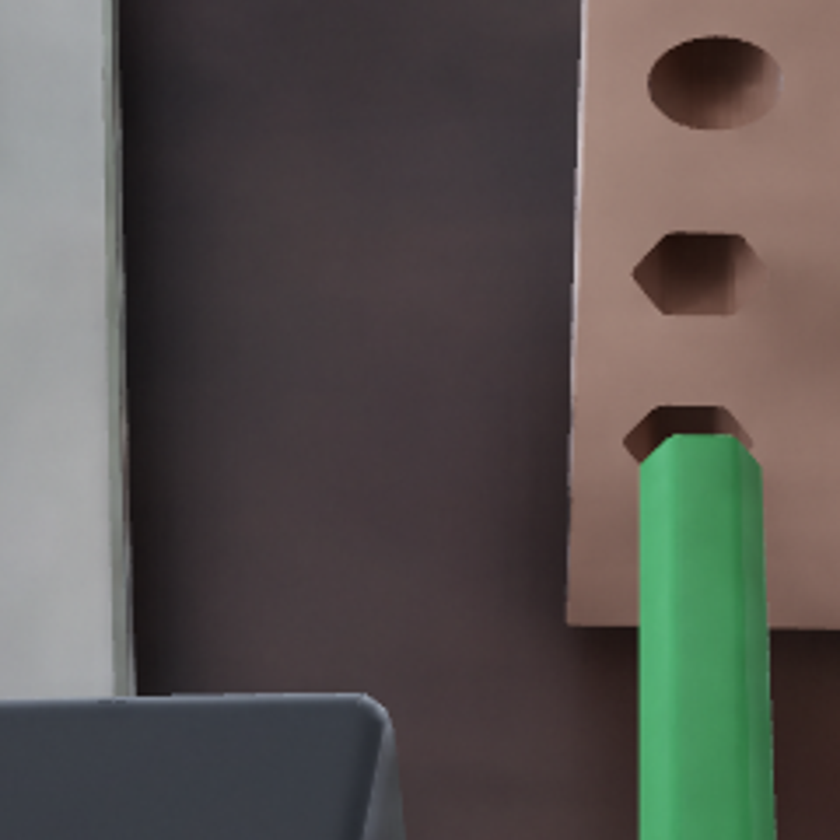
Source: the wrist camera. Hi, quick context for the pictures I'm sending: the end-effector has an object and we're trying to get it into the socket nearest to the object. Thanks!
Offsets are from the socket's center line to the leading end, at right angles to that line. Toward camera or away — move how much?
3 mm away from the camera.
